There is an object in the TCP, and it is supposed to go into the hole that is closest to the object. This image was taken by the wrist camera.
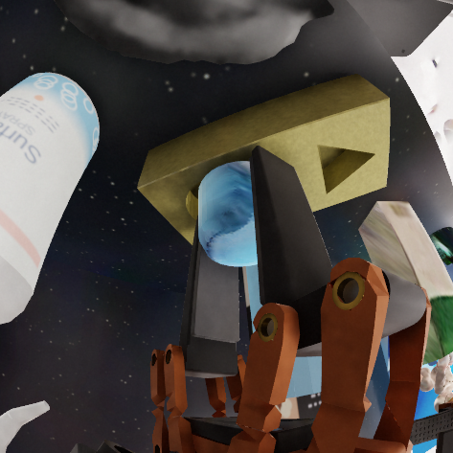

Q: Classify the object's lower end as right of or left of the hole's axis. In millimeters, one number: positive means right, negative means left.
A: 7.5

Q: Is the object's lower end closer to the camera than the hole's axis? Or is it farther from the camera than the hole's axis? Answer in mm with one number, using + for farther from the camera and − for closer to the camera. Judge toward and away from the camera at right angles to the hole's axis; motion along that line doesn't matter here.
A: -11.5

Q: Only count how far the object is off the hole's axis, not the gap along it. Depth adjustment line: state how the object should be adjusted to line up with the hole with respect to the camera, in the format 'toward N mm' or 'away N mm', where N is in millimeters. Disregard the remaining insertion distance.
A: away 11.5 mm

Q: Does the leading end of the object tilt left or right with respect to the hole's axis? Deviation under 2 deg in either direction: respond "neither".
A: neither
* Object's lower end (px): (239, 193)
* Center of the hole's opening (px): (224, 204)
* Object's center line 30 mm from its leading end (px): (247, 247)
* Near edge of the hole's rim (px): (221, 174)
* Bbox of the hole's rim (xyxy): [186, 174, 263, 227]
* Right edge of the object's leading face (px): (279, 189)
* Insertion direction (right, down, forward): [-0.07, -0.71, 0.70]
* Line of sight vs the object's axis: 46 deg
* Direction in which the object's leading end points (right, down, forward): [-0.10, -0.72, 0.68]
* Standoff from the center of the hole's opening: 4.0 mm
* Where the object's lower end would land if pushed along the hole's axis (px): (238, 187)
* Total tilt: 2 deg
